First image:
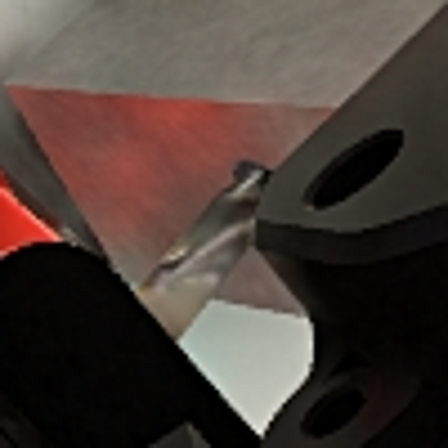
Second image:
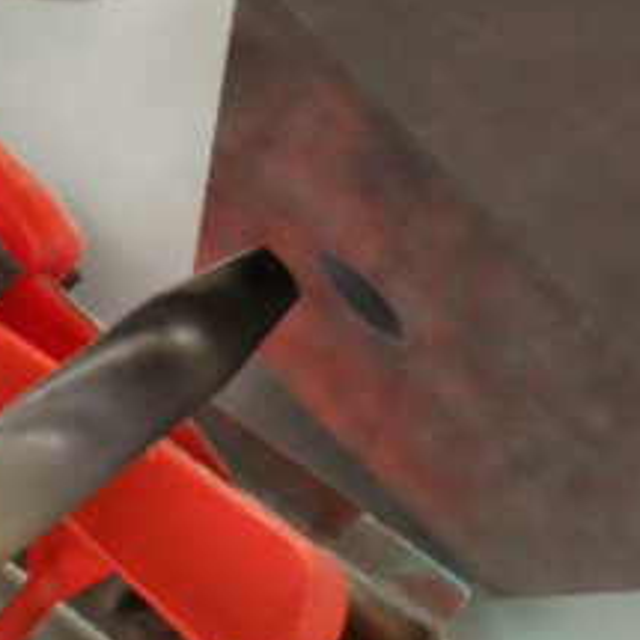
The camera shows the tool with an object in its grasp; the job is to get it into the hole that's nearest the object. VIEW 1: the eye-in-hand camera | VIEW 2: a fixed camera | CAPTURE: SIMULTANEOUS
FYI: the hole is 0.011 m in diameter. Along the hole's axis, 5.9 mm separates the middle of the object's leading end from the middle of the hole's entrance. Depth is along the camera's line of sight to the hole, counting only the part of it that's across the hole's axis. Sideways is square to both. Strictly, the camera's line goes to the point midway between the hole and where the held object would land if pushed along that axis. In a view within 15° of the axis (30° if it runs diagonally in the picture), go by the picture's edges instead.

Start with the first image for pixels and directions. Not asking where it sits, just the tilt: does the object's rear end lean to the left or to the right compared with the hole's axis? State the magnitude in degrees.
Right, 2°

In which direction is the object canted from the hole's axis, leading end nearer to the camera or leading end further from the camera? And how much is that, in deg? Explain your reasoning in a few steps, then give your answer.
Leading end at (261, 182)
30 mm back along its center line: (174, 295)
If it were straight, that would be at (160, 303)
The difference has a component of 12.6 px nearer to the camera
At about 2.61 px/mm, that's 12.6 / 2.61 = 4.8 mm
Its rear end leans asin(4.8 / 30) = 9° that way, so its leading end points further from the camera
=> Further, 9°

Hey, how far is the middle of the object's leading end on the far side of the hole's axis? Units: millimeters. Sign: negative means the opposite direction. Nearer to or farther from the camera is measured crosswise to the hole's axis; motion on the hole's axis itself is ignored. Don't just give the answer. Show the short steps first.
The first image: leading end at (261, 182), hole at (260, 183)
The second image: leading end at (276, 273), hole at (361, 297)
Let g be the gap along the axis, d the offset away from the first image's camera, and s the offset to the right in the first image
s ≈ 0.0 mm
In the first image it looks -0.2 mm out along the axis: 0.85 g + 0.52 d = -0.2
In the second image it looks -6.7 mm across the axis (down is positive): 0.67 d + 0.74 s = -6.7
Solving: g = 5.9 mm, d = -10.0 mm
=> -10.0

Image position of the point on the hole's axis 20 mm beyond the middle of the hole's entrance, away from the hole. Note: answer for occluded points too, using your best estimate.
(198, 258)

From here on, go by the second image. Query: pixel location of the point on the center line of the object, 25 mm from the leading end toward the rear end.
(51, 449)

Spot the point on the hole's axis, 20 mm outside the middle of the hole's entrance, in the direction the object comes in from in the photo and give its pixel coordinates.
(208, 447)

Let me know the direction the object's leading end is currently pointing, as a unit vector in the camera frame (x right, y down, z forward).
[0.73, -0.62, 0.29]

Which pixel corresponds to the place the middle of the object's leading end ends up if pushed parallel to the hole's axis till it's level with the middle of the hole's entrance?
(323, 227)

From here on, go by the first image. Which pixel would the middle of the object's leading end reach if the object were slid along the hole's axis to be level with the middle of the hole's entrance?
(279, 161)
